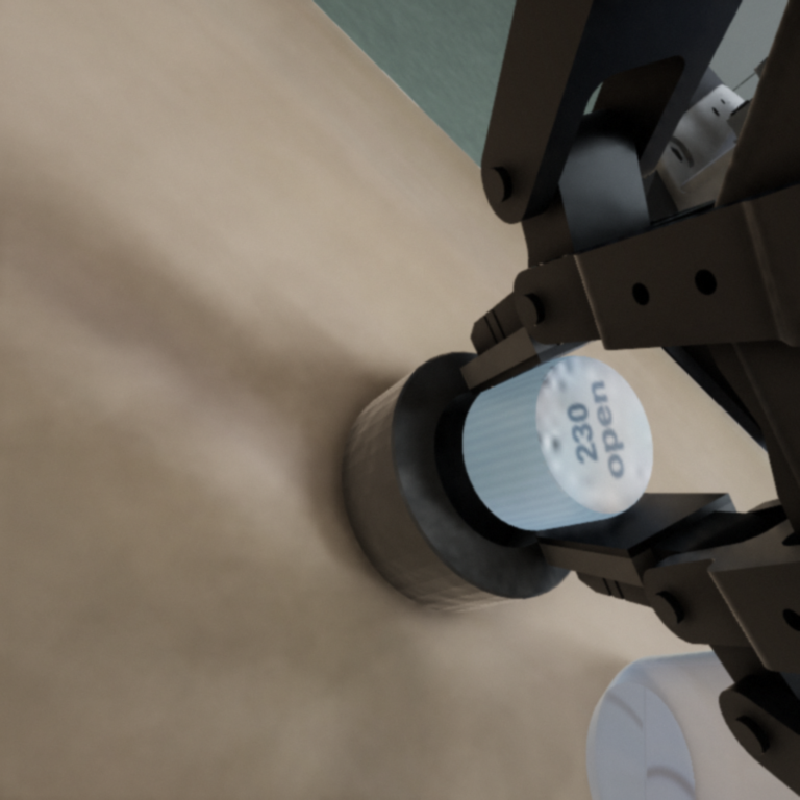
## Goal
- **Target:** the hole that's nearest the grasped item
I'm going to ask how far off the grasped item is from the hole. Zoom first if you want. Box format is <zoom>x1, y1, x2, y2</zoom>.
<zoom>350, 330, 670, 650</zoom>
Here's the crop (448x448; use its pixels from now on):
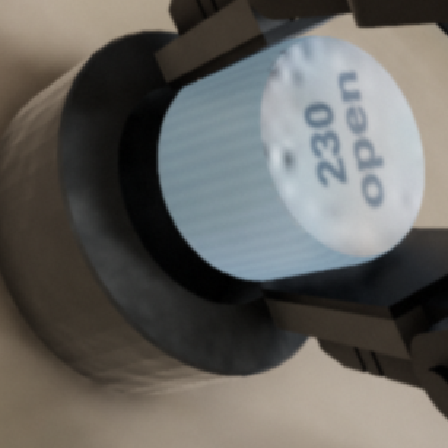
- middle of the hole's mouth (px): (210, 189)
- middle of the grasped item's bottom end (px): (242, 173)
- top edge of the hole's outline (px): (161, 87)
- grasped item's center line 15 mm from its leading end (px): (309, 153)
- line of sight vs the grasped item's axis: 42°
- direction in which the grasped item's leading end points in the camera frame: [-0.49, 0.26, 0.83]
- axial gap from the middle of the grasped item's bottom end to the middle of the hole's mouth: 4 mm
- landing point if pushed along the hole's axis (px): (226, 180)
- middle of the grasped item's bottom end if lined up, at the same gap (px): (226, 182)

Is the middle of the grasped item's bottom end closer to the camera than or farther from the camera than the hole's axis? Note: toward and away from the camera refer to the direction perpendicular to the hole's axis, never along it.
farther

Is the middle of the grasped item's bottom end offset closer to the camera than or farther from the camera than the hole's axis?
farther

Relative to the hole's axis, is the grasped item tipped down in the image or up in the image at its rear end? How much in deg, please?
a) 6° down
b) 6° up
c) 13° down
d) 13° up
a

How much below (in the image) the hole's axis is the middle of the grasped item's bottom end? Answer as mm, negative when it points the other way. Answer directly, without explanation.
0

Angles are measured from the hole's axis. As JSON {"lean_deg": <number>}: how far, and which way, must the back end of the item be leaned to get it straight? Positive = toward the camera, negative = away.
{"lean_deg": -7}
